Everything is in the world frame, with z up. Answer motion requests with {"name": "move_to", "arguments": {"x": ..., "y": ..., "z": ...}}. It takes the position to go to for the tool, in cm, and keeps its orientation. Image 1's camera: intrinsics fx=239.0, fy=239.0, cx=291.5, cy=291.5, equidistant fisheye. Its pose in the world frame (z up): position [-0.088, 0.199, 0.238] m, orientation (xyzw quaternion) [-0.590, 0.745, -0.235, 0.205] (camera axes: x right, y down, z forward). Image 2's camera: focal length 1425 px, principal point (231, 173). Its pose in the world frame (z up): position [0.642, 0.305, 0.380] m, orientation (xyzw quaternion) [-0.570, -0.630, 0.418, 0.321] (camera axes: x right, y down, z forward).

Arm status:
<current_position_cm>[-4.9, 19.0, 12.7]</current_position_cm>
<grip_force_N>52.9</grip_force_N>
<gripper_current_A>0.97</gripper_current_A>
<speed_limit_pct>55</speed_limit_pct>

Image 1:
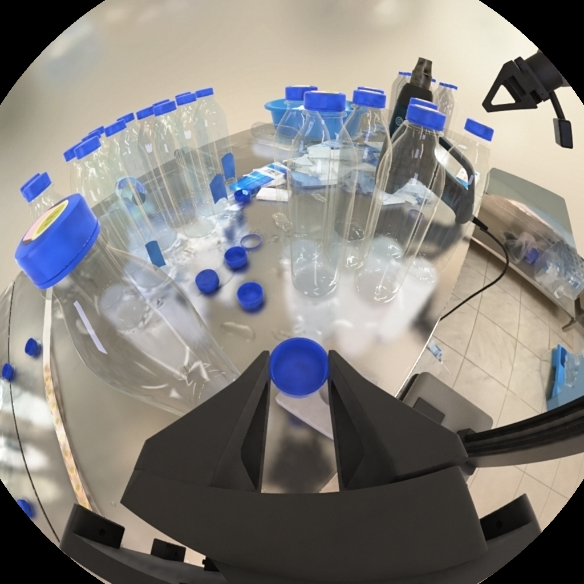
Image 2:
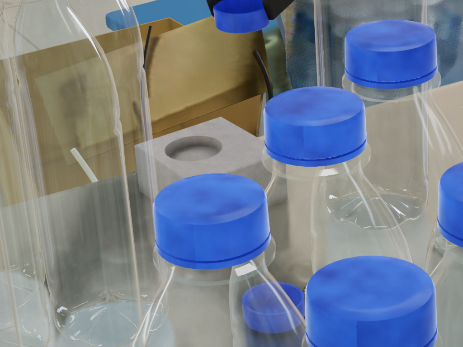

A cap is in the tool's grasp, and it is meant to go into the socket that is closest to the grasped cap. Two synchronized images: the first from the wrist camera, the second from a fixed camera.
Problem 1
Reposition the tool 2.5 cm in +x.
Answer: {"name": "move_to", "arguments": {"x": -2.4, "y": 19.0, "z": 12.7}}
